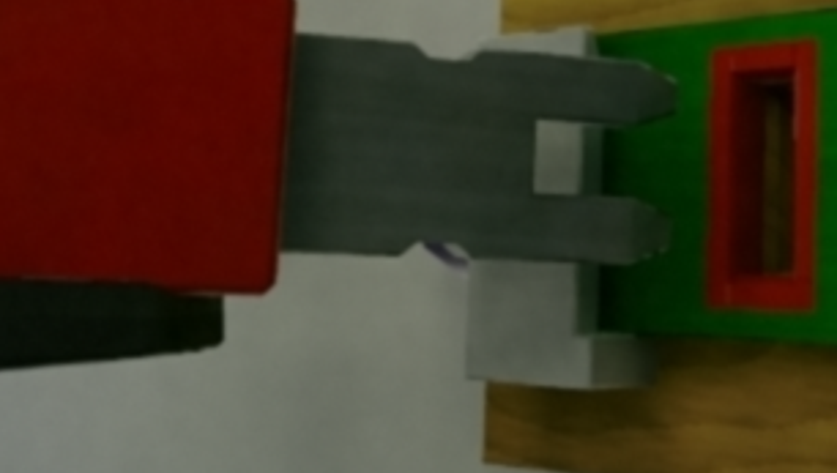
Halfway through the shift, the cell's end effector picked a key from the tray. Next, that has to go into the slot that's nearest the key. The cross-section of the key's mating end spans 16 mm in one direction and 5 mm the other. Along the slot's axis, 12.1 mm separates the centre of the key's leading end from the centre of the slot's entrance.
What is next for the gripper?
Tilt the key's back end 2 deg up in the image and 25 deg towards the camera, pivoting on its leading end. Roll it 3 deg counterclockwise, as seen from its back end. Then guide it straight in.
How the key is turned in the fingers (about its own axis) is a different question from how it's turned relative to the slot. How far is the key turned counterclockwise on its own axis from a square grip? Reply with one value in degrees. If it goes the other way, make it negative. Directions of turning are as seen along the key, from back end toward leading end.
-2
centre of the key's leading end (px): [670, 164]
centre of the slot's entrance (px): [761, 175]
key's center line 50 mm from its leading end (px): [3, 125]
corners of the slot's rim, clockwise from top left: [733, 76], [792, 71], [789, 278], [730, 277]
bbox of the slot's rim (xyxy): [730, 71, 792, 278]
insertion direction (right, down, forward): [0.66, 0.13, 0.74]
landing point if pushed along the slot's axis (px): [764, 173]
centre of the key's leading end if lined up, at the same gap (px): [667, 165]
